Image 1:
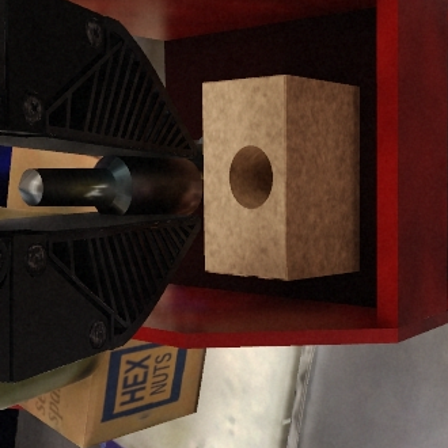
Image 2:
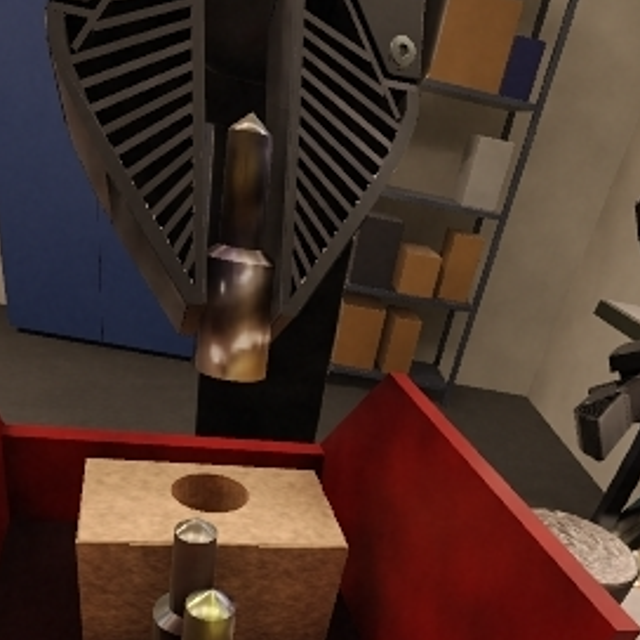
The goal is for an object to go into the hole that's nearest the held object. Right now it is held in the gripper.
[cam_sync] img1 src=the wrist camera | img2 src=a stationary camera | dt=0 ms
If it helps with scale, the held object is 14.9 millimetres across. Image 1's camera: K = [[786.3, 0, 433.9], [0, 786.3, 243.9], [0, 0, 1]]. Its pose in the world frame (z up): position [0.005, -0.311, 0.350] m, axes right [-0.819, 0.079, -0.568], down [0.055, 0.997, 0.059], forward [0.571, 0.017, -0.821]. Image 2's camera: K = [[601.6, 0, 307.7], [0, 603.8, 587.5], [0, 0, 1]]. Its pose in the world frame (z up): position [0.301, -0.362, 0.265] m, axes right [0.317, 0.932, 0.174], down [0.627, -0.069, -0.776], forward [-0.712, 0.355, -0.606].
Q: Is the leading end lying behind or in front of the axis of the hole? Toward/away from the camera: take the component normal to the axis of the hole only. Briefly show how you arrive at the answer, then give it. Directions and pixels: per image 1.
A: Image 1: leading end at (181, 187), hole at (250, 177)
Image 2: leading end at (231, 371), hole at (210, 492)
Let g be the gap along the axis, d the offset away from image 1's camera, and s the offset downward in image 1
s ≈ 2.8 mm
In image 1 it looks 17.3 mm out along the axis: 0.74 g + 0.67 d - 0.01 s = 17.3
In image 2 it looks 26.2 mm out along the axis: 0.87 g - 0.49 d + 0.07 s = 26.2
Solving: g = 27.4 mm, d = -4.4 mm
So: in front

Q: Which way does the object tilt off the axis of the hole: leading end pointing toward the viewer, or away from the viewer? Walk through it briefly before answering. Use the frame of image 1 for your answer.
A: Leading end at (181, 187)
30 mm back along its center line: (79, 187)
If it were straight, that would be at (71, 187)
The difference has a component of 7.3 px toward the viewer
At about 2.5 px/mm, that's 7.3 / 2.5 = 2.9 mm
Its back end leans asin(2.9 / 30) = 6° that way, so its leading end points away from the viewer
So: away

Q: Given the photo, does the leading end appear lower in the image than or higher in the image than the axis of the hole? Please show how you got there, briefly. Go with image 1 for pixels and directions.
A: Leading end at (181, 187), hole at (250, 177)
Gap along the axis ≈ 27.4 mm
Pushed straight in, it lands at (261, 187)
Its miss has a component of 9.7 px toward the bottom of the picture
Scale that way ≈ 3.48 px/mm
Offset = 9.7 / 3.48 = 2.8 mm
So: lower
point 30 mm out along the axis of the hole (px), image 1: (162, 176)
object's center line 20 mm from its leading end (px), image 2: (239, 268)
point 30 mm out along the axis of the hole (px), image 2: (221, 365)
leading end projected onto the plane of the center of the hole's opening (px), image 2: (220, 483)

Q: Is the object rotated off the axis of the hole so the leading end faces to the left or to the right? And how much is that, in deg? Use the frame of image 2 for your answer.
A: 1° right

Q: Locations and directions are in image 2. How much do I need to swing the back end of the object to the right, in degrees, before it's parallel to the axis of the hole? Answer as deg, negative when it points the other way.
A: 1
